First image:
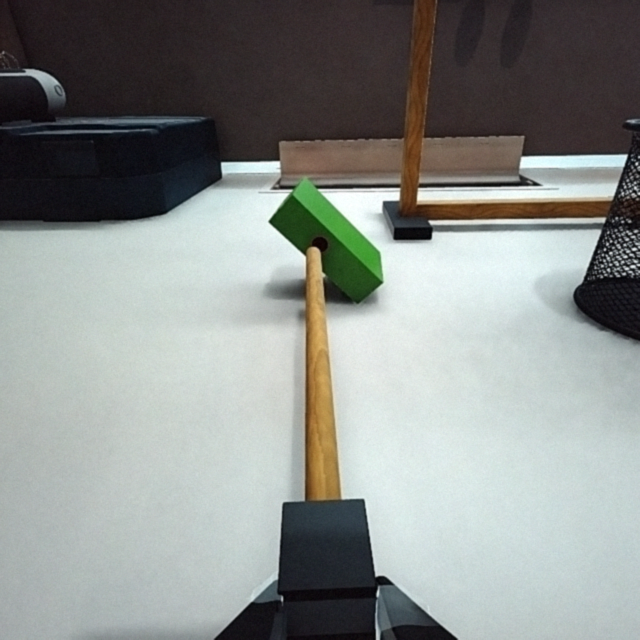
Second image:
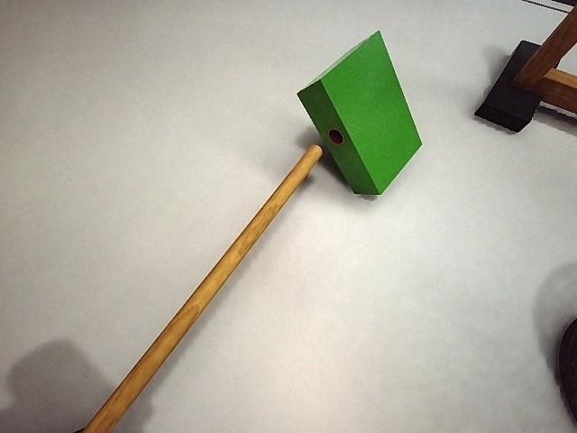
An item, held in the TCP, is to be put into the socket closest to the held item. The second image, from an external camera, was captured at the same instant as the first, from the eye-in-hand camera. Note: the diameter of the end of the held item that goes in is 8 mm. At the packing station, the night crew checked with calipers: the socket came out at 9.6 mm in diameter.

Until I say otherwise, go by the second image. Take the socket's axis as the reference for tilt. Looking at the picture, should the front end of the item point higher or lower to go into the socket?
lower

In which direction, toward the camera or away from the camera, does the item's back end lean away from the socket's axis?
Toward

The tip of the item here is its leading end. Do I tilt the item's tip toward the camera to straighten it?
Yes.

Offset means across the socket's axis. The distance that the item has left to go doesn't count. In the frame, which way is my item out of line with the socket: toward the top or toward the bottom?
top

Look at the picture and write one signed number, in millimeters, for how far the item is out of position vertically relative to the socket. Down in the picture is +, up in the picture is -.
-2 mm

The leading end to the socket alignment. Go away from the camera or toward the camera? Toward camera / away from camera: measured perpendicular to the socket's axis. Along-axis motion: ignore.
Toward
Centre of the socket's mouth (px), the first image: [319, 244]
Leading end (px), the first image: [313, 252]
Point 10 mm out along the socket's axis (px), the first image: [318, 250]
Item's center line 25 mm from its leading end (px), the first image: [313, 270]
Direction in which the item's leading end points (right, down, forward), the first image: [-0.03, -0.51, 0.86]
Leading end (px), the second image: [317, 149]
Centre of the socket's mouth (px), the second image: [335, 136]
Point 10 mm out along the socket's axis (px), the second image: [325, 147]
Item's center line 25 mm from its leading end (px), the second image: [292, 180]
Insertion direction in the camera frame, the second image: [0.66, -0.69, 0.30]
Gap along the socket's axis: 14 mm
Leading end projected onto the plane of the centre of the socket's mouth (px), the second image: [332, 134]
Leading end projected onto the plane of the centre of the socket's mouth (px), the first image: [315, 244]

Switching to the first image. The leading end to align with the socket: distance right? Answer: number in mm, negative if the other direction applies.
+2

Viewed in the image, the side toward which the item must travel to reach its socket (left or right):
Right
